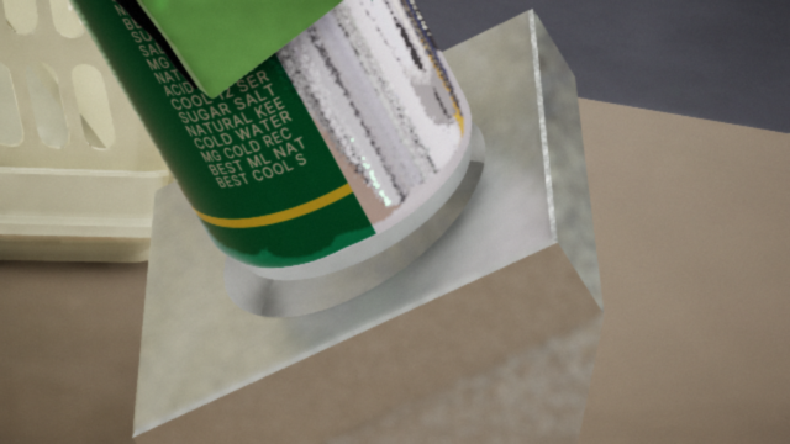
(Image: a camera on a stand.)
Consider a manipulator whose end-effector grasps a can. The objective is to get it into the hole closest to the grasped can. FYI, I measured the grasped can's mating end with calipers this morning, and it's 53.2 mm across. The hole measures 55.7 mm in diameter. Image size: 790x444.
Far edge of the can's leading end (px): (322, 151)
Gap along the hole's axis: 3.7 mm

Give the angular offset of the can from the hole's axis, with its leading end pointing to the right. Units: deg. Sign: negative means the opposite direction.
-4.3
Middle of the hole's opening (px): (352, 210)
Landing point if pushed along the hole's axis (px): (365, 213)

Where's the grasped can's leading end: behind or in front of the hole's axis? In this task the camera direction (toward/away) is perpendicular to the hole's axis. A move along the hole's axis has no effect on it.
In front

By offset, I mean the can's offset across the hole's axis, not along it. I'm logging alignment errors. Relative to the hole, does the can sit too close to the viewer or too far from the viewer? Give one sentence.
It sits too close to the viewer.

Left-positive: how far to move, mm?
1.6 mm

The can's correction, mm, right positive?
-1.6 mm

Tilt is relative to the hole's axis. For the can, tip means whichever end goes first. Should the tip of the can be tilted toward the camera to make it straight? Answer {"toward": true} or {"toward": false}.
{"toward": false}

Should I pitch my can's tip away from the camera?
Yes.
